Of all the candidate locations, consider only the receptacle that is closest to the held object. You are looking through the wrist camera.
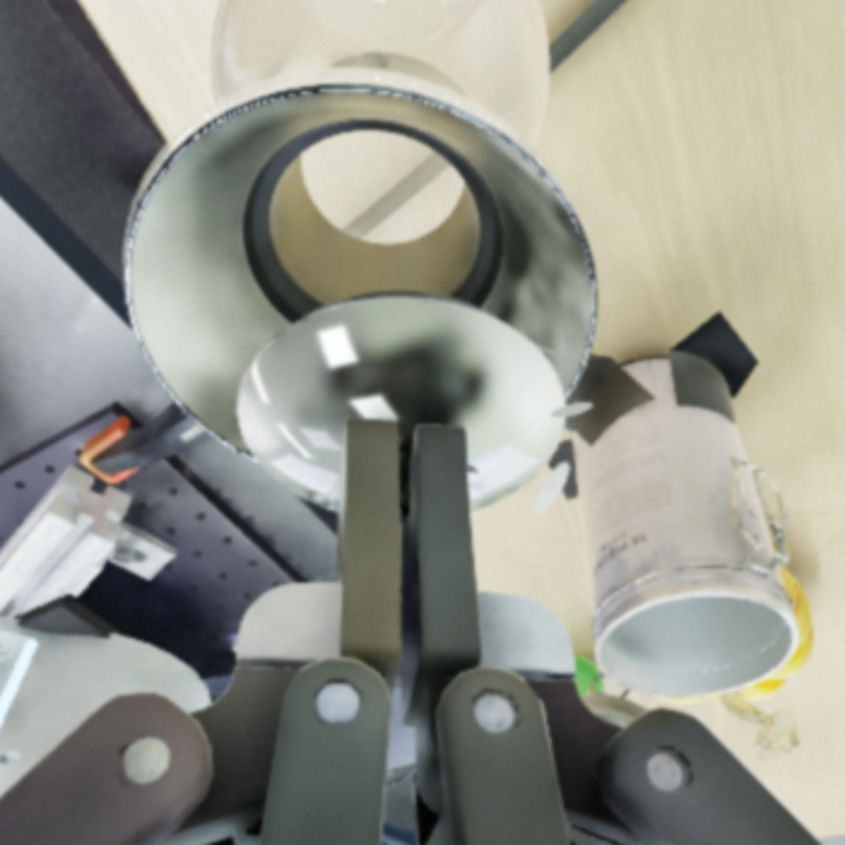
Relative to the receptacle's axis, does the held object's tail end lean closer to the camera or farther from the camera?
Farther
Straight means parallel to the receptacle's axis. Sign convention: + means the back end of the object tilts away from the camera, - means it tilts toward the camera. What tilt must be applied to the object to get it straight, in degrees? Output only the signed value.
-6.4
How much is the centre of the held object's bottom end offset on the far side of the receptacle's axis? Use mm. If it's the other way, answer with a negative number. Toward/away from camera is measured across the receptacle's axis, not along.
0
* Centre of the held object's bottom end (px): [402, 393]
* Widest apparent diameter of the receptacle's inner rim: 457 px
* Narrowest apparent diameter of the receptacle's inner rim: 384 px
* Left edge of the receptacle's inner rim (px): [131, 303]
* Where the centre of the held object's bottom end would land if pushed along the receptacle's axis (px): [405, 330]
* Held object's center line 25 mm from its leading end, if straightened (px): [397, 505]
